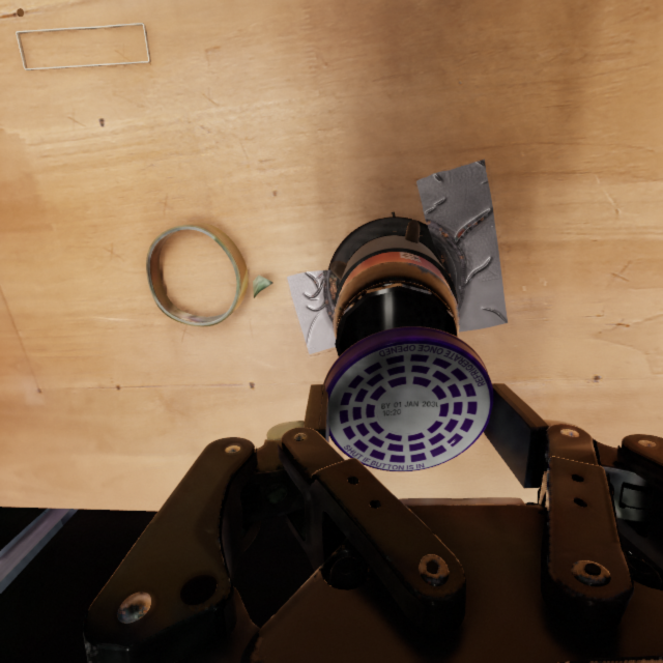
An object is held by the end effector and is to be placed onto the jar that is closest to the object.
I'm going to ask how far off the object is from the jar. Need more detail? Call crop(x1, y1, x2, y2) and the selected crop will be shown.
crop(280, 260, 550, 530)
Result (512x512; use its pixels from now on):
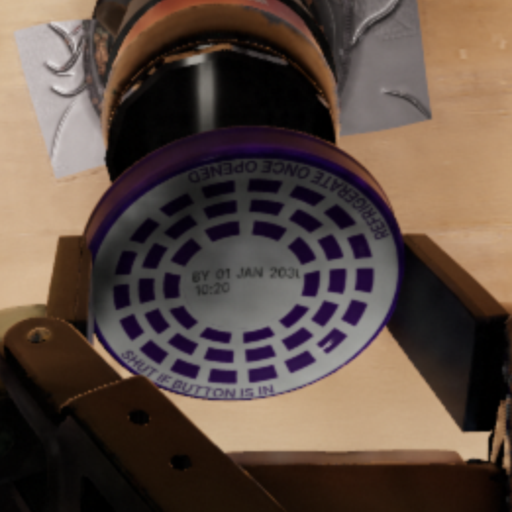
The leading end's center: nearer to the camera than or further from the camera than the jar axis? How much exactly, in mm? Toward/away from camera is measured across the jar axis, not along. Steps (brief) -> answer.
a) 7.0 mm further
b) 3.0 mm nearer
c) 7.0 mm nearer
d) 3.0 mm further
Leading end at (236, 263), jar at (220, 163)
Gap along the axis ≈ 40.7 mm
Pushed straight on, it lands at (229, 187)
Its miss has a component of 24.9 px further from the camera
Scale that way ≈ 3.55 px/mm
Offset = 24.9 / 3.55 = 7.0 mm
Final answer: a
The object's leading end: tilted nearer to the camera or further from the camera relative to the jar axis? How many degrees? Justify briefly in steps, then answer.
If it were straight, the object would be seen about 29° from end-on
It's seen about 40° from end-on
Its rear end leans 40 - 29 = 11° further from the camera, so its leading end points nearer to the camera
Final answer: 11 deg nearer
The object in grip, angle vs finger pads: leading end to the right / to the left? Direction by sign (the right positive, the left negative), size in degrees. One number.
0
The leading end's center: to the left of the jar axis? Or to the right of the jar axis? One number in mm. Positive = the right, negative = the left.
2.0
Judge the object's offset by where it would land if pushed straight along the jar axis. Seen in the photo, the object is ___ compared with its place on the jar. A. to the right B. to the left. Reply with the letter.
A
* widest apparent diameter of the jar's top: 236 px
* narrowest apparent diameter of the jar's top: 214 px
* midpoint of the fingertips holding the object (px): (231, 265)
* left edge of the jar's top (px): (105, 171)
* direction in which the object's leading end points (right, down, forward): [0.00, -0.49, 0.87]
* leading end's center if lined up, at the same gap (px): (224, 234)
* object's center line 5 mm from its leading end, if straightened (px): (237, 275)
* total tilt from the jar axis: 12 deg
